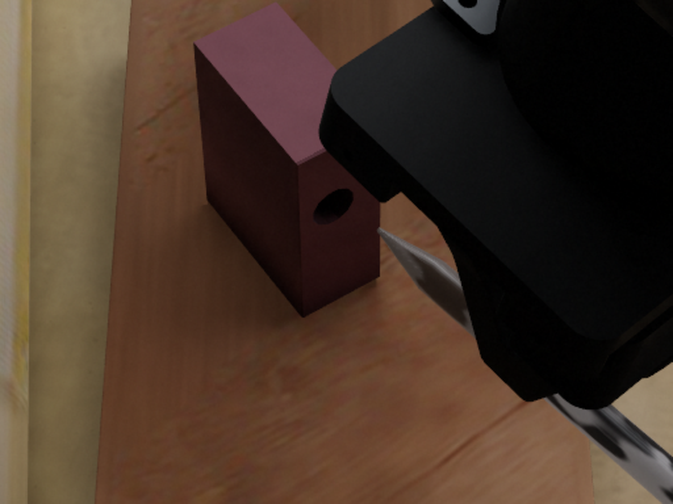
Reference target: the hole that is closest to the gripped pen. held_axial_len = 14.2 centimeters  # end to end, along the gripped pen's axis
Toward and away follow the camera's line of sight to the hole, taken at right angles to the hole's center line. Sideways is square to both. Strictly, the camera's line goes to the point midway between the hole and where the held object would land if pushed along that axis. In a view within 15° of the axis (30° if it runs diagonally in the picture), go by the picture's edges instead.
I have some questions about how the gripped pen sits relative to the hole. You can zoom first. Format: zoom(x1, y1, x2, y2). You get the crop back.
zoom(250, 70, 500, 320)
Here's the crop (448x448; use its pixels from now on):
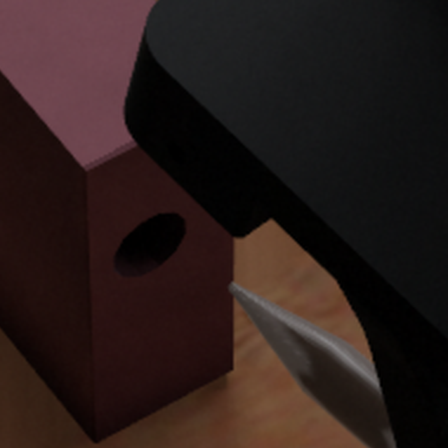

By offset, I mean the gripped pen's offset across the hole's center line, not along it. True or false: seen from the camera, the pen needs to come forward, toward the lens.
False

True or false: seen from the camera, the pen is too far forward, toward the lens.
True

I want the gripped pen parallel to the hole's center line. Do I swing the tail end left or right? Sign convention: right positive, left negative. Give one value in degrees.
-8

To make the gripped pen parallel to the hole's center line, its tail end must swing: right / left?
Left

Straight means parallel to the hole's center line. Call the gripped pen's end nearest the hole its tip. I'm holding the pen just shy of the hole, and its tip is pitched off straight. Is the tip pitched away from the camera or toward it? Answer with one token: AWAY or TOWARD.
TOWARD
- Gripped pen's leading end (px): (230, 285)
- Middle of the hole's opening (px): (149, 245)
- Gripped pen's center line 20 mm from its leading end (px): (350, 389)
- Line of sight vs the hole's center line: 58°
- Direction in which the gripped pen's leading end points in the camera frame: [-0.69, -0.61, 0.39]
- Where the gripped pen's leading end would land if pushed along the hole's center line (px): (160, 202)
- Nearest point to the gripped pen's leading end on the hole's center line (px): (219, 327)
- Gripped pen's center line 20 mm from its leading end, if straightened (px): (327, 397)
